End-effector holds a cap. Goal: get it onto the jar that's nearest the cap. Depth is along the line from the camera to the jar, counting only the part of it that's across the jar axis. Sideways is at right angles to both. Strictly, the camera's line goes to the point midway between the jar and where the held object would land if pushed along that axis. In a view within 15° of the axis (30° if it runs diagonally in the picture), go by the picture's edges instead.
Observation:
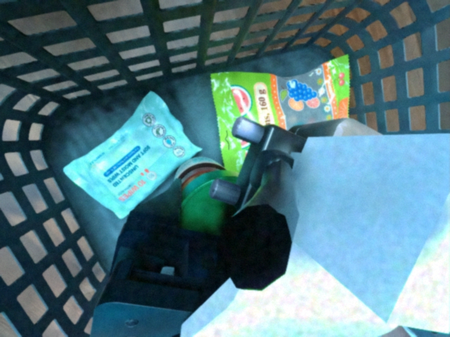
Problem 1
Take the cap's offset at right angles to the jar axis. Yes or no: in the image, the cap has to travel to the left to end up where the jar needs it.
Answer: Yes
